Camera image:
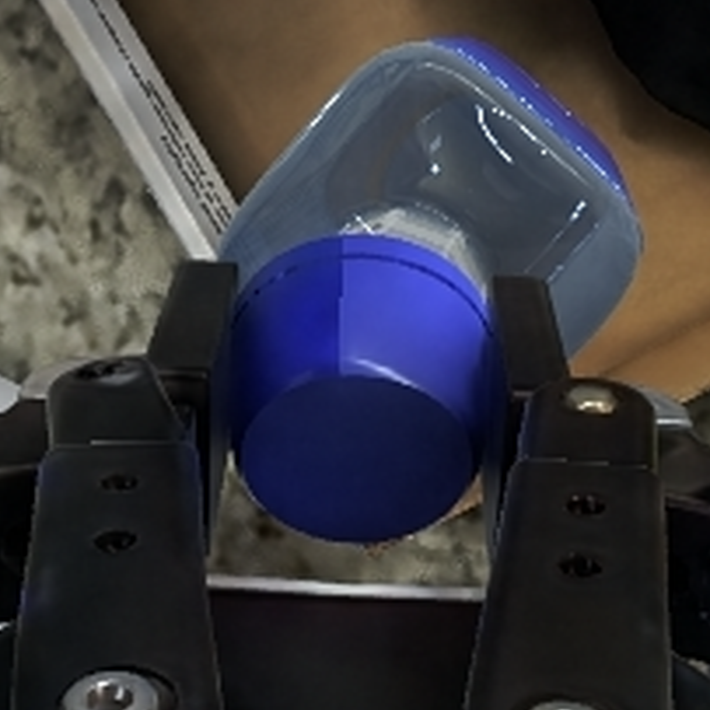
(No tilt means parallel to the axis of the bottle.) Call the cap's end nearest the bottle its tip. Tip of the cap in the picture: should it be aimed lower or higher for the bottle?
lower
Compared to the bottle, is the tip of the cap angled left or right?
Left.
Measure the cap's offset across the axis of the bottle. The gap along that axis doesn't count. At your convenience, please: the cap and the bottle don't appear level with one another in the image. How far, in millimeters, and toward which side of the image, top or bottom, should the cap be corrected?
Toward the bottom, 2.7 mm
